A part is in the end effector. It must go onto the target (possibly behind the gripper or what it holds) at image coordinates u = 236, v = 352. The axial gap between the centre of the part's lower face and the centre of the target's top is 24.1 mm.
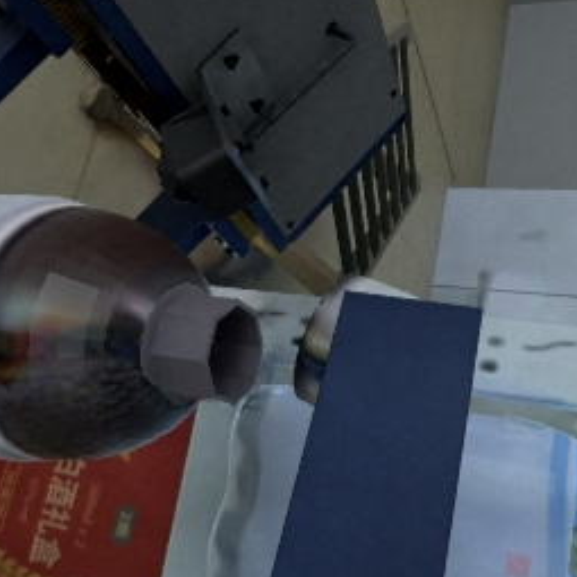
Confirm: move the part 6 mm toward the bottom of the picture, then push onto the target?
Not yet. Tilt the part's tail end 16 degrees toward the top of the picture, pivoting on its leading end. Then make that move, and slide it straight on.
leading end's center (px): (331, 338)
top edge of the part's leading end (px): (357, 273)
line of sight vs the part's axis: 70 degrees
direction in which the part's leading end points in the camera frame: [-0.87, -0.37, 0.33]
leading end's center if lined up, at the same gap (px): (327, 365)
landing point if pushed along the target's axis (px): (241, 327)
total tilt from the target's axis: 16 degrees
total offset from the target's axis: 6 mm
